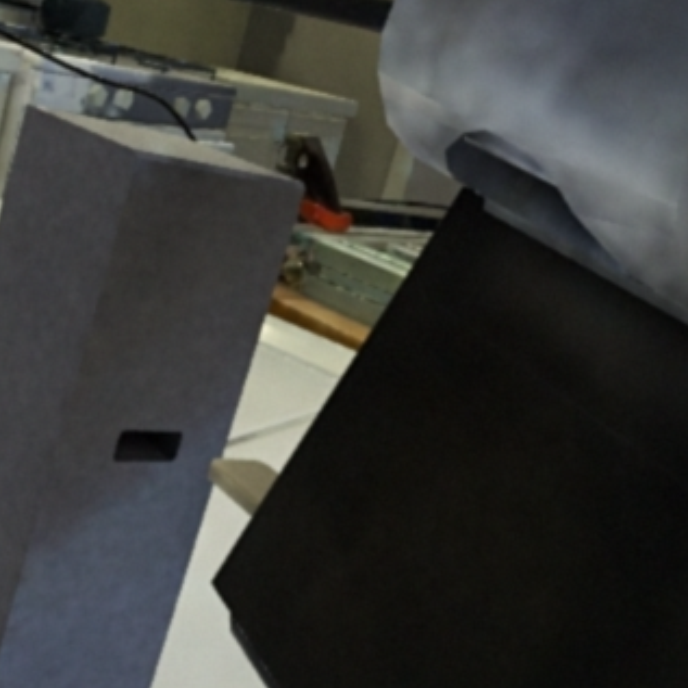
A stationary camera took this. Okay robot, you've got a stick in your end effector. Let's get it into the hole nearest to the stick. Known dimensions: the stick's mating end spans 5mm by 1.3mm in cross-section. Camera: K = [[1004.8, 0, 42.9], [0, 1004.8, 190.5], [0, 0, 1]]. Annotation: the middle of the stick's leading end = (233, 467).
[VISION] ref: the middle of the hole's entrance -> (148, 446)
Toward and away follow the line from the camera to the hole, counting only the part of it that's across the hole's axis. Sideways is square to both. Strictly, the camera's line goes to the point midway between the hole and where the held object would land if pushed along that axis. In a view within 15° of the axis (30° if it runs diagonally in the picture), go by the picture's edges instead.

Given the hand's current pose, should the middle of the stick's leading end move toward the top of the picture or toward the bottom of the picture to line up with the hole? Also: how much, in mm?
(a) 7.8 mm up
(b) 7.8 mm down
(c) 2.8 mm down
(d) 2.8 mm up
c

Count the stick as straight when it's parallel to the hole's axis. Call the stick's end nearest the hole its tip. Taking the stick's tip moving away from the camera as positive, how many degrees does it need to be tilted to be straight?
-6.3°

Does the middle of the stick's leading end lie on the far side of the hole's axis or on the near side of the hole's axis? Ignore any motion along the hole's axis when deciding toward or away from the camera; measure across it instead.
near side

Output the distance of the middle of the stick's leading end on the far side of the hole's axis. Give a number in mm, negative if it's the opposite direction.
-5.1

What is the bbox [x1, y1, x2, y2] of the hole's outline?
[111, 430, 184, 461]

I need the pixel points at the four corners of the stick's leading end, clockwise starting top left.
(205, 458), (264, 459), (260, 476), (201, 475)

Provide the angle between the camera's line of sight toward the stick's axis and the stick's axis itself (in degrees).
43.4°

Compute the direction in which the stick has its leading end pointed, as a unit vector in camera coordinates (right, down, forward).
[-0.39, -0.21, 0.90]

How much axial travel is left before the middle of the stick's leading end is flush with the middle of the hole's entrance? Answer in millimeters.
12.5 mm

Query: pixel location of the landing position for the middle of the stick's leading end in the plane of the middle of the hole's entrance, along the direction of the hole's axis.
(134, 388)
